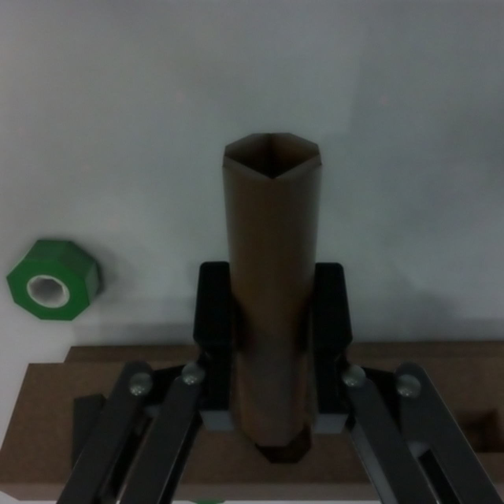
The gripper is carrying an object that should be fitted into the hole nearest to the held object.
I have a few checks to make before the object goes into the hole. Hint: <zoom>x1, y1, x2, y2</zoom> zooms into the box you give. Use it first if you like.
<zoom>140, 264, 380, 504</zoom>
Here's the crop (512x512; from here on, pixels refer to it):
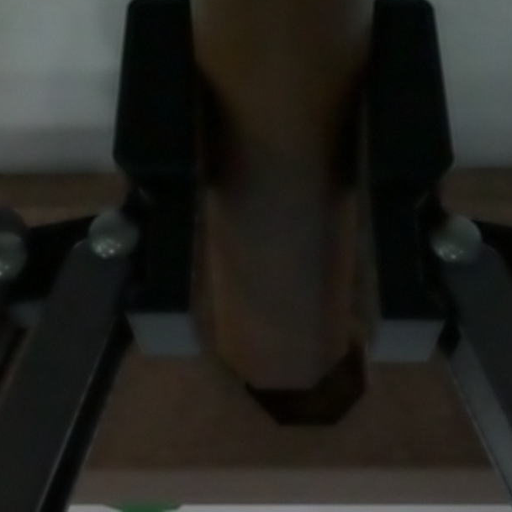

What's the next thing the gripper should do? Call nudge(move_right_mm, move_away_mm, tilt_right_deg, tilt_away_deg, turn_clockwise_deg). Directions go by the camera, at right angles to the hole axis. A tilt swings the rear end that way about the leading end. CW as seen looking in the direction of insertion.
nudge(3.2, -1.8, 0, -12, 0)
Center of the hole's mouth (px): [305, 357]
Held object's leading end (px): [281, 329]
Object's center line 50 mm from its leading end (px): [281, 63]
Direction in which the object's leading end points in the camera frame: [0.03, 0.77, 0.64]
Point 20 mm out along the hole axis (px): [306, 302]
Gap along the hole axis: 5 mm
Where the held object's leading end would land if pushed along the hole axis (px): [282, 343]
